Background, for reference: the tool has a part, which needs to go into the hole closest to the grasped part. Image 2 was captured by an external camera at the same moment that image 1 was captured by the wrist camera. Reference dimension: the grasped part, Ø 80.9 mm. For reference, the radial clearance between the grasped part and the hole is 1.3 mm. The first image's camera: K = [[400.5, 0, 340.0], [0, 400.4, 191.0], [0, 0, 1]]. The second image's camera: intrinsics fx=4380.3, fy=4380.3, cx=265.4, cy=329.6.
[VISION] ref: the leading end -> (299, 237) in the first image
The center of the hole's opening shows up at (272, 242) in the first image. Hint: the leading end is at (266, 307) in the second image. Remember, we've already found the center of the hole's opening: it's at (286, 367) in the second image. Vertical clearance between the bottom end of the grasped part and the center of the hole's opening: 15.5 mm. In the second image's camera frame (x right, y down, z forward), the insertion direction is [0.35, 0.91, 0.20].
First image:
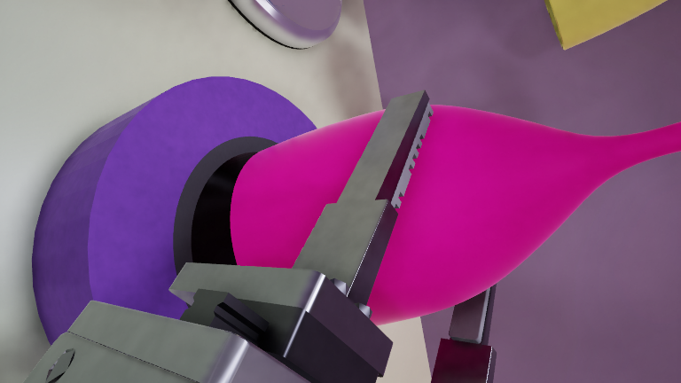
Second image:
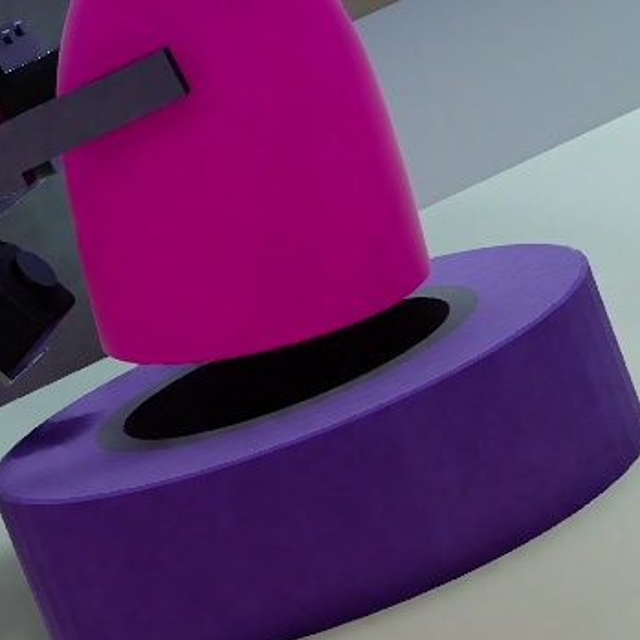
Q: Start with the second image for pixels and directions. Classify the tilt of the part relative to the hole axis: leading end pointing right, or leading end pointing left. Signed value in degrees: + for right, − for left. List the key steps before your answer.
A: Leading end at (266, 307)
50 mm back along its center line: (216, 108)
If it were straight, that would be at (192, 113)
The difference has a component of 24.6 px right
At about 4.23 px/mm, that's 24.6 / 4.23 = 5.8 mm
Its tail end leans asin(5.8 / 50) = 7° that way, so its leading end points left
=> -7

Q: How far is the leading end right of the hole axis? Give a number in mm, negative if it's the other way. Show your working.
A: Leading end at (266, 307), hole at (286, 367)
Gap along the axis ≈ 15.5 mm
Pushed straight in, it lands at (289, 366)
Its miss has a component of 3.3 px right
Scale that way ≈ 4.17 px/mm
Offset = 3.3 / 4.17 = 0.8 mm
=> 0.8

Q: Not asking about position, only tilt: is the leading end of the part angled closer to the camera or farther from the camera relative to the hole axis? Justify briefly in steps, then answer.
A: If it were straight, the part would be seen about 79° from end-on
It's seen about 76° from end-on
Its tail end leans 79 - 76 = 3° closer to the camera, so its leading end points farther from the camera
=> farther

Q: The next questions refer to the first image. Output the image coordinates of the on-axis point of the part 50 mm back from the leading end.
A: (405, 209)

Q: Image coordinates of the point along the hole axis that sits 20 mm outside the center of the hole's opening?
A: (306, 237)

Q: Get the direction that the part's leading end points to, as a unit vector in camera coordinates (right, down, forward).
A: [-0.84, 0.27, 0.47]

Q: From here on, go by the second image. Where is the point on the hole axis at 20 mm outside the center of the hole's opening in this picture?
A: (256, 290)

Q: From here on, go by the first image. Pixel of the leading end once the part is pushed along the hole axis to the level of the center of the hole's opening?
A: (273, 241)

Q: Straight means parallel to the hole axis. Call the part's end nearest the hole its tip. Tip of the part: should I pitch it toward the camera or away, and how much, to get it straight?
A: Away, 5°

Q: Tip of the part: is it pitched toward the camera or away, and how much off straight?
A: Toward, 5°
